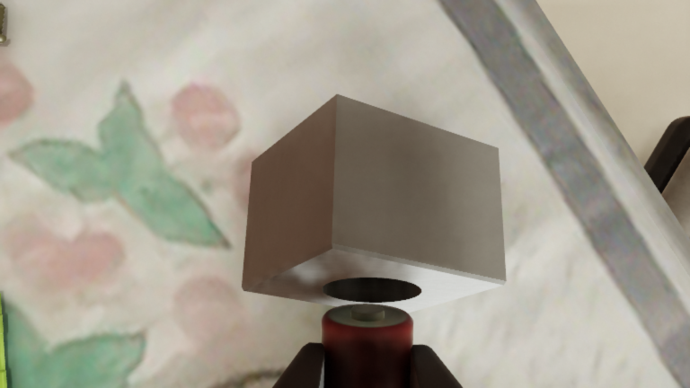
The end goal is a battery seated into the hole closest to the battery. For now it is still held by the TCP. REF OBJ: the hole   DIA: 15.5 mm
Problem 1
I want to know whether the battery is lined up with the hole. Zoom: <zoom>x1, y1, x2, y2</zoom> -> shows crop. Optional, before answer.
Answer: <zoom>280, 218, 450, 388</zoom>
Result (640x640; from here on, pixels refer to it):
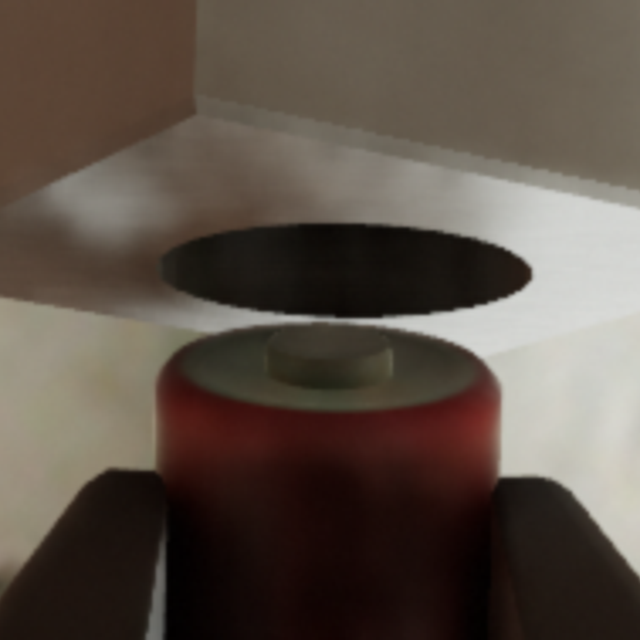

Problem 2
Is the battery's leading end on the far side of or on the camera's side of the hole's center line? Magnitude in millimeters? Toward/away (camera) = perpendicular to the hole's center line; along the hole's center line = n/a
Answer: 1.5 mm to the camera's side

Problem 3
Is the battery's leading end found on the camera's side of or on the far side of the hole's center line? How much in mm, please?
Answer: 1.5 mm to the camera's side

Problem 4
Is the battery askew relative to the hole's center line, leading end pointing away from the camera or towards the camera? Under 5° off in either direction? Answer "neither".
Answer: towards

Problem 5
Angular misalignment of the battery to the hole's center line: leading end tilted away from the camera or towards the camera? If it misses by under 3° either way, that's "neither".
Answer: towards

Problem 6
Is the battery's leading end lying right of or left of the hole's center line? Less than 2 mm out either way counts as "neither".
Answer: neither

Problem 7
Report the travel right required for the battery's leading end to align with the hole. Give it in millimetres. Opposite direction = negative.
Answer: 0.6
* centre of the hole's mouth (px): (344, 273)
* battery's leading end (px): (329, 337)
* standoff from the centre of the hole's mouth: 3.0 mm
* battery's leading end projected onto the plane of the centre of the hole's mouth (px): (330, 264)
